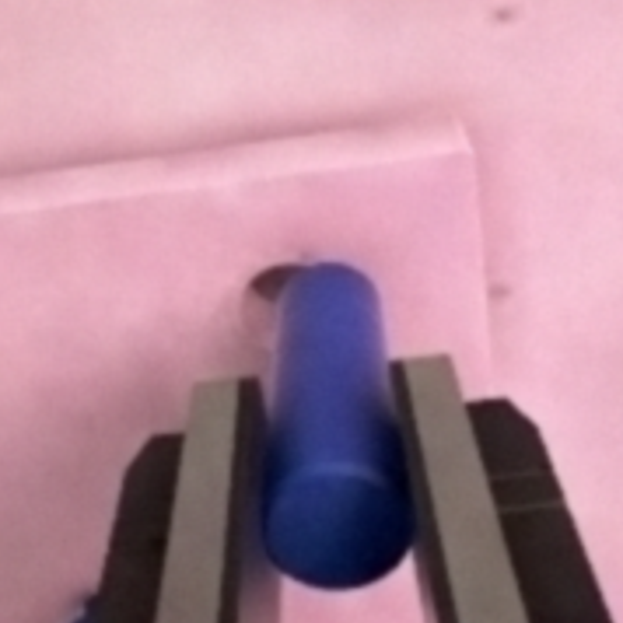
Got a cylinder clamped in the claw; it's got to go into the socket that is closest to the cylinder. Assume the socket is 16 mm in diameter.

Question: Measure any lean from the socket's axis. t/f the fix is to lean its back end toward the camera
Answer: false

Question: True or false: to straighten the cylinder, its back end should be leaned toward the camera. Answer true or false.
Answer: false

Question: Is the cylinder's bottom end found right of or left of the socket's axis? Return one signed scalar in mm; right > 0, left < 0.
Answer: +5.8

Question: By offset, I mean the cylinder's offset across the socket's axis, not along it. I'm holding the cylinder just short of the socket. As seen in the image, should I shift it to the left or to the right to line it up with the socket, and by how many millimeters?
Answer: To the left, 5.8 mm

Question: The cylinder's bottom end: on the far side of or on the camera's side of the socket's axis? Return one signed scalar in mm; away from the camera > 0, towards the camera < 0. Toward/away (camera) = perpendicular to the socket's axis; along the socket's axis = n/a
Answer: -4.9

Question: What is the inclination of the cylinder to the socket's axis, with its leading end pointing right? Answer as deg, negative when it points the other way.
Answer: +1.0
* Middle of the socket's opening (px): (291, 310)
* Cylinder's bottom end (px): (329, 307)
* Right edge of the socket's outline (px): (342, 309)
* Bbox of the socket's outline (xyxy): [240, 265, 342, 353]
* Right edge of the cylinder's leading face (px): (381, 307)
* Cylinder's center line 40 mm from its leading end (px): (334, 477)
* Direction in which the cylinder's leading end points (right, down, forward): [0.05, -0.32, 0.95]
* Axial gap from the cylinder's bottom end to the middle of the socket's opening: 7.4 mm
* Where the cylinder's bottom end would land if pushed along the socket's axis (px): (327, 282)
